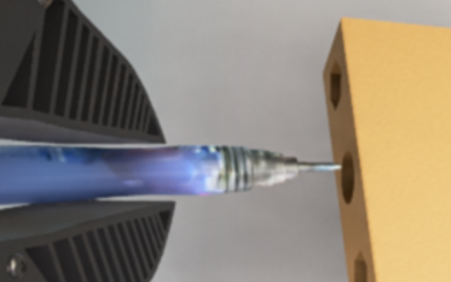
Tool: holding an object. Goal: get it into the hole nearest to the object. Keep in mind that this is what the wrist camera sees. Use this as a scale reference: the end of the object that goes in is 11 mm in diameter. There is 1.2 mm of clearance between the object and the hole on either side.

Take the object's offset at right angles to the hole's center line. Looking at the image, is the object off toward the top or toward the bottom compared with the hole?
It's off toward the top of the image.
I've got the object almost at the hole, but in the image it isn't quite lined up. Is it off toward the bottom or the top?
top
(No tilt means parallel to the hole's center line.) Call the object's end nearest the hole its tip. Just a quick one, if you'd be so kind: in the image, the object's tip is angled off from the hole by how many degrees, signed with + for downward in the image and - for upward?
-3°
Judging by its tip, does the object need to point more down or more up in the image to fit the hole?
down
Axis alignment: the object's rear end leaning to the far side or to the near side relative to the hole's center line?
Near side
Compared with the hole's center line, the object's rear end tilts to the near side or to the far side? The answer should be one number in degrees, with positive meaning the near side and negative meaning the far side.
3
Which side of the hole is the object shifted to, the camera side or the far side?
The camera side, 7.2 mm.
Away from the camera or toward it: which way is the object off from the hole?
toward
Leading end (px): (341, 166)
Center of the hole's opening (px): (347, 177)
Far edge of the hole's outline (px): (341, 177)
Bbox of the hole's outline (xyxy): [341, 150, 354, 204]
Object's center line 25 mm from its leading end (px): (236, 169)
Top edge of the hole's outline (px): (347, 150)
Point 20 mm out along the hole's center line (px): (267, 175)
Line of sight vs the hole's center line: 76°
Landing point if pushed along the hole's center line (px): (354, 166)
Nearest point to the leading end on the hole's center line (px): (334, 177)
